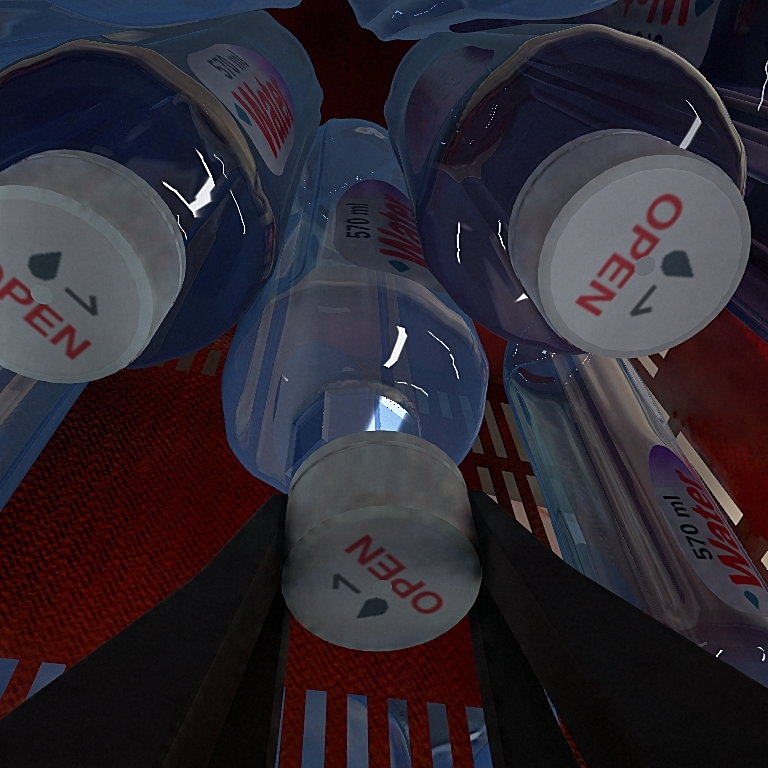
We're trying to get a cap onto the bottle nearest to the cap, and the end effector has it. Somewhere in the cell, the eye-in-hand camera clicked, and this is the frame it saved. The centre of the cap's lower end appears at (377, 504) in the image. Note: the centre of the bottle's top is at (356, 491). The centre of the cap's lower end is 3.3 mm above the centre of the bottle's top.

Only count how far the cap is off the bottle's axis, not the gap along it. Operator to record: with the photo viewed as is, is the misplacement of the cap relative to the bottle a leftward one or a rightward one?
Rightward
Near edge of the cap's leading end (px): (376, 428)
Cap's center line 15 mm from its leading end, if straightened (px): (380, 568)
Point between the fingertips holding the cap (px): (378, 519)
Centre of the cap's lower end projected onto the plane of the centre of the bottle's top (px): (376, 491)

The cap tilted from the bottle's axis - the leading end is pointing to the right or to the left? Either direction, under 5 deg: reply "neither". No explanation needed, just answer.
neither
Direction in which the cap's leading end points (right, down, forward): [-0.05, -0.48, 0.87]
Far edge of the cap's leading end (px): (378, 570)

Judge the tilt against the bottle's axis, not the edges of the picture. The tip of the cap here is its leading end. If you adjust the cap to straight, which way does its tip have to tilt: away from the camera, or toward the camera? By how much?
Toward the camera, 2.4 degrees

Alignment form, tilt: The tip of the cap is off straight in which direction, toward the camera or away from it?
The tip is off straight by 2.4° away from the camera.
